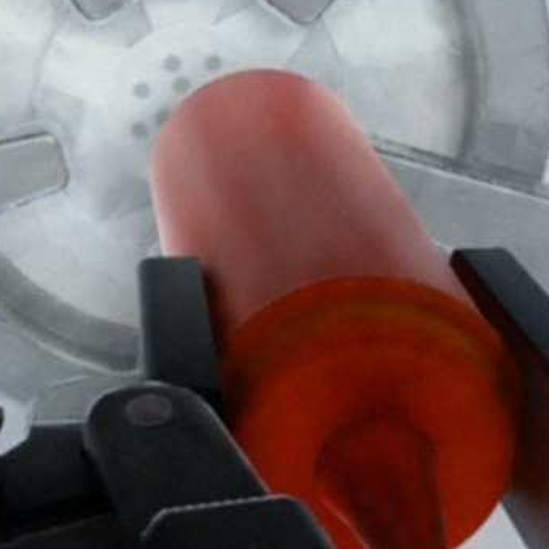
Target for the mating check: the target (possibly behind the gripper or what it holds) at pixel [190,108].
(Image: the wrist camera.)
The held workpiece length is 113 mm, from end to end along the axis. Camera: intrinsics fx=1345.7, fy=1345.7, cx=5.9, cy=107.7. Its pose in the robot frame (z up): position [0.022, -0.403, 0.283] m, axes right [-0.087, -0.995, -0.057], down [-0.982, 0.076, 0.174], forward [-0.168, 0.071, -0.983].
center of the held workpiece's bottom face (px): (256, 169)
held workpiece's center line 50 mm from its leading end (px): (305, 293)
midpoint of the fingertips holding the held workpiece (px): (319, 323)
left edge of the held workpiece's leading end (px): (149, 168)
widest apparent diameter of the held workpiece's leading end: 217 px
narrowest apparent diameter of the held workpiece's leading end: 199 px
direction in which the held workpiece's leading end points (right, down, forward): [0.05, -0.28, 0.96]

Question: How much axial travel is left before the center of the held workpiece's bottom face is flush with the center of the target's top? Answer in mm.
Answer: Can't tell exactly when looking along the axis: roughly 5 to 30 mm. A look from the side would help.
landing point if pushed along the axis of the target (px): (243, 146)

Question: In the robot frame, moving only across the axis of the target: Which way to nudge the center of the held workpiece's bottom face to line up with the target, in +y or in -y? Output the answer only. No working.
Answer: +y

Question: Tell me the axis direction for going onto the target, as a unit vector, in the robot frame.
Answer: [0.00, 0.00, -1.00]

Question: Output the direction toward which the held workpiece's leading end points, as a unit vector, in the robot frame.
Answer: [0.11, 0.00, -0.99]

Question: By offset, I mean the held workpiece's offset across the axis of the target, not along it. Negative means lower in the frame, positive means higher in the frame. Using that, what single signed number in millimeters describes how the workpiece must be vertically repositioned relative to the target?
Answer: +7 mm

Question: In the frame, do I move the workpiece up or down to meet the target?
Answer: up

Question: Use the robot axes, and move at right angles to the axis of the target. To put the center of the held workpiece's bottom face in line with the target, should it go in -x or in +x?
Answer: +x

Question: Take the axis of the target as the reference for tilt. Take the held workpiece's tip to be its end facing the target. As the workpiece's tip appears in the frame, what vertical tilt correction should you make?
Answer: Tip tilted down

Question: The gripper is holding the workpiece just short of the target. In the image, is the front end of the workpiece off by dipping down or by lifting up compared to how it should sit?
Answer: up
